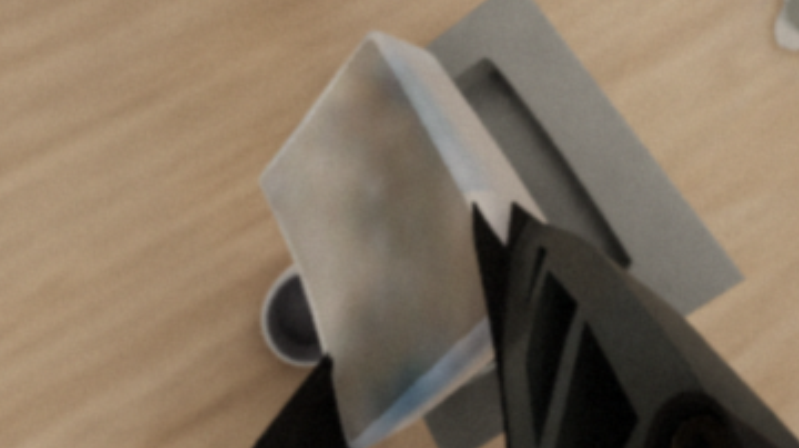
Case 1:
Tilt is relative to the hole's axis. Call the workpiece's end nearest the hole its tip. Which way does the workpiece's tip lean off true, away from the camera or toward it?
Toward
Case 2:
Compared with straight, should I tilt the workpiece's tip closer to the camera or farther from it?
Farther from the camera.
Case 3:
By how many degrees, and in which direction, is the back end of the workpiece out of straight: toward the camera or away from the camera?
14.8°, away from the camera
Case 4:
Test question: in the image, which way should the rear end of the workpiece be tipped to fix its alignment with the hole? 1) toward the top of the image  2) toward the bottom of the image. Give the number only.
2
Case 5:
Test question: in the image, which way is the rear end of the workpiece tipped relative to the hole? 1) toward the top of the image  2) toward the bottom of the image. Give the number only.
1
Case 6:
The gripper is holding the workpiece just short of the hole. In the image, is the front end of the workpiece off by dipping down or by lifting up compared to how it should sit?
down
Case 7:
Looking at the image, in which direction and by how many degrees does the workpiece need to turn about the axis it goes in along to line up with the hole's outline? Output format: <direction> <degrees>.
clockwise 3.4
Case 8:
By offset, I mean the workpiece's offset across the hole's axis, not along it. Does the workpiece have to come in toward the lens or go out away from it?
in
